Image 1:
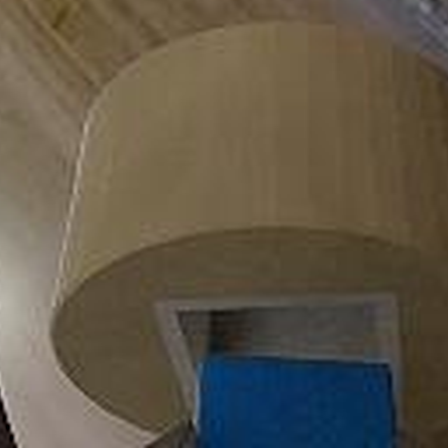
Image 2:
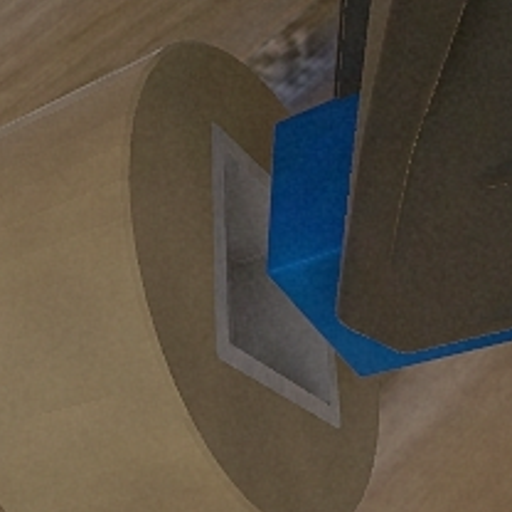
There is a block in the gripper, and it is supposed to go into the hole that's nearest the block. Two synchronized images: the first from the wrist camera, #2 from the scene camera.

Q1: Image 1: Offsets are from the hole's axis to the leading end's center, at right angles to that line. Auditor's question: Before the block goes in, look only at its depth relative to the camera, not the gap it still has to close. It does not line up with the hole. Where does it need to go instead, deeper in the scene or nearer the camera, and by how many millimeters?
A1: Deeper in the scene, 3.6 mm

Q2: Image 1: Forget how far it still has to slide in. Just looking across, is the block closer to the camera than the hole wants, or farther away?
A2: closer

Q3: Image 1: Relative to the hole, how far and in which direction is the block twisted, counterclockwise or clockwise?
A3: It's twisted 12° clockwise.

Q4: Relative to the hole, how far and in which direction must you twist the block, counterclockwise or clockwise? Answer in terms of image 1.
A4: Twist it 12° counterclockwise.

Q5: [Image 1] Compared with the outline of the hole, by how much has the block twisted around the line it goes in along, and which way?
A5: Clockwise, 12°.
